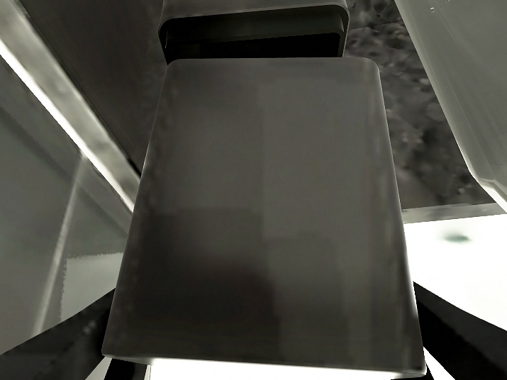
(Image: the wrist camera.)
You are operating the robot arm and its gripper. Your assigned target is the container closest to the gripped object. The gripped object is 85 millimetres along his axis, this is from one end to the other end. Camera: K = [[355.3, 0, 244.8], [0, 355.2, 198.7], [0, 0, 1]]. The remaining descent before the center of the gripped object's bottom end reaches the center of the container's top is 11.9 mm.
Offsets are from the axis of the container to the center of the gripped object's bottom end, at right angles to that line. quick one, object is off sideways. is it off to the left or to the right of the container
to the right

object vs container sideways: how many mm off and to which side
4 mm, right

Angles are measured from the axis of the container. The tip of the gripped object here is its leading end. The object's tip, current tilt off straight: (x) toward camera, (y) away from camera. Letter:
x

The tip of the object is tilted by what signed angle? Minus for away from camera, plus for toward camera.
+5°

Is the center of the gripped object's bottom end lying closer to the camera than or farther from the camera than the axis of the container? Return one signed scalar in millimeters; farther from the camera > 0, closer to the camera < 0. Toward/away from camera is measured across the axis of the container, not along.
2

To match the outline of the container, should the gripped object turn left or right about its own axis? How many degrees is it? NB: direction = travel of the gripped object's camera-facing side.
0°

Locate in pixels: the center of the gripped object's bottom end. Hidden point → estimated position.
(269, 127)

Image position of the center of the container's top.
(257, 103)

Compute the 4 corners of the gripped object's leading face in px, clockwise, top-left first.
(160, 57), (384, 55), (343, 174), (198, 171)

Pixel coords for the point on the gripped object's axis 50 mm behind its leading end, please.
(265, 250)

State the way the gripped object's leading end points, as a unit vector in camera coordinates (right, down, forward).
[0.06, -0.88, 0.46]

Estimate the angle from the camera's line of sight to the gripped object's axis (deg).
51°

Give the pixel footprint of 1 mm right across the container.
2.5

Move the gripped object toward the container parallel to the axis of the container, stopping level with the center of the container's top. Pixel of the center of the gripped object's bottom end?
(267, 105)

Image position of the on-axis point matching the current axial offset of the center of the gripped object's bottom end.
(258, 125)
